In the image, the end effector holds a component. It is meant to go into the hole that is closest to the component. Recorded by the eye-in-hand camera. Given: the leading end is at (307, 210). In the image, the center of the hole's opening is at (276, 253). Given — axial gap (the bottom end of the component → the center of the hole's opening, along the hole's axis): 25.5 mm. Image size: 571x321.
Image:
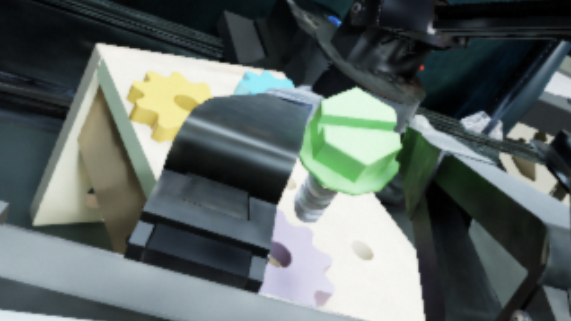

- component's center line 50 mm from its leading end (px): (352, 141)
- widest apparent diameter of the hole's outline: 34 px
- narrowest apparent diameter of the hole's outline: 23 px
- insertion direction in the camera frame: [-0.49, 0.78, 0.40]
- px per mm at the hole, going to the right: 2.5
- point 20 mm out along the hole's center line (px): (300, 218)
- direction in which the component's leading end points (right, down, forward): [-0.32, 0.57, 0.75]
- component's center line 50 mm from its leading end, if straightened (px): (376, 107)
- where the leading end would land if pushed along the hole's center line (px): (277, 254)
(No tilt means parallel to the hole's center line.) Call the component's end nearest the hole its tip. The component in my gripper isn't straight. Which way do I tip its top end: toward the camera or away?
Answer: Away from the camera.
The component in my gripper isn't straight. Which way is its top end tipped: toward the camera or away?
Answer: Toward the camera.
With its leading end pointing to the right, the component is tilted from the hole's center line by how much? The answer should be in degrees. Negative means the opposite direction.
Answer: 0
